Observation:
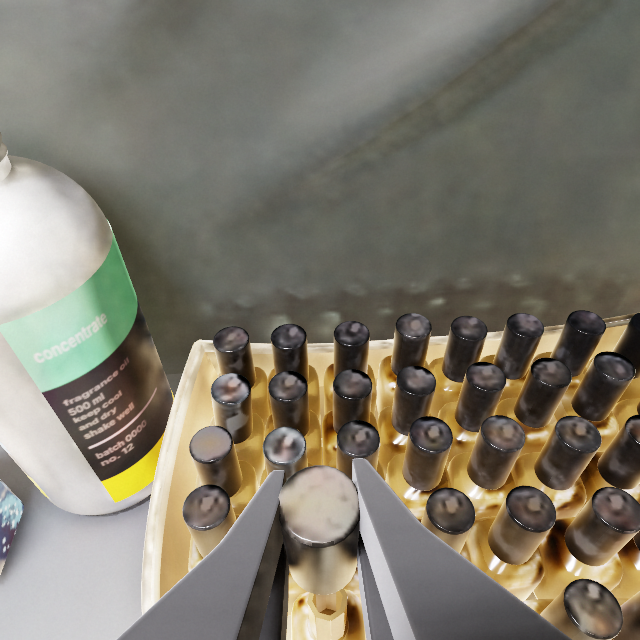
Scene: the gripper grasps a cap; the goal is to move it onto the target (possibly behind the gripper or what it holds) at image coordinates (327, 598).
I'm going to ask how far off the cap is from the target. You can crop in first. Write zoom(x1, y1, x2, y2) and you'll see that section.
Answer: zoom(180, 400, 420, 640)
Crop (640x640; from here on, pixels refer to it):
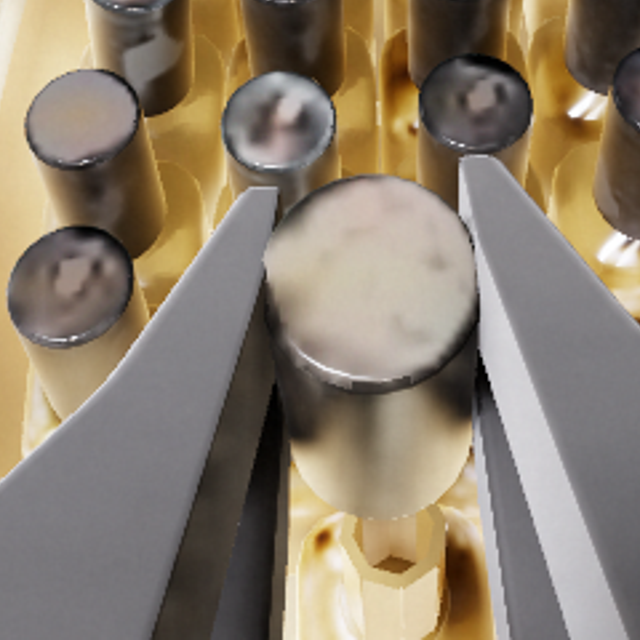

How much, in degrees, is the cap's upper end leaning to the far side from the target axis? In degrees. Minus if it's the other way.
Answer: -1

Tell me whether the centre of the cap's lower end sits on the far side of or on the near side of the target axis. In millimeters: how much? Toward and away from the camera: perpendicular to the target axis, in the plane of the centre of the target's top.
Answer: Near side, 4 mm

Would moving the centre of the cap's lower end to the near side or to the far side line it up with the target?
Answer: Far side

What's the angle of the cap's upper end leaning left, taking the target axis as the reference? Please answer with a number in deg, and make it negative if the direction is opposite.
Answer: 0
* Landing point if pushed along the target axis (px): (386,575)
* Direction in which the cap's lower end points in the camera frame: [0.03, 0.69, 0.72]
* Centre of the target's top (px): (393,529)
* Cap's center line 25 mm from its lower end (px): (372,299)
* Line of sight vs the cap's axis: 19°
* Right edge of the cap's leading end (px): (473,418)
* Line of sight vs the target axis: 16°
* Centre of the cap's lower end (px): (380,422)
